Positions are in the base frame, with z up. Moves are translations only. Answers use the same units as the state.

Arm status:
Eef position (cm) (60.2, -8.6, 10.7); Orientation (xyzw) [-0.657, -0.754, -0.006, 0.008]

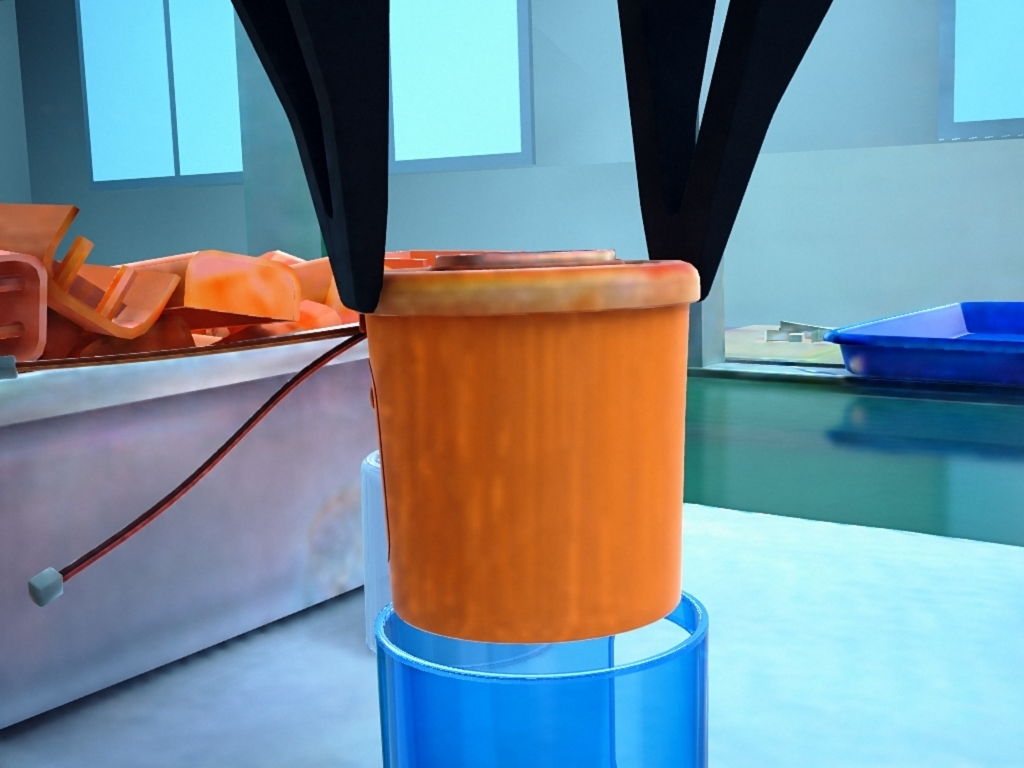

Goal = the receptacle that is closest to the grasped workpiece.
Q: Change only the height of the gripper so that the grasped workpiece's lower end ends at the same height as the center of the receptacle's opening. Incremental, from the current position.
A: (0.0, 0.0, -0.2)
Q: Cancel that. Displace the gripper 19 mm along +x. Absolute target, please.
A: (62.1, -8.6, 10.7)
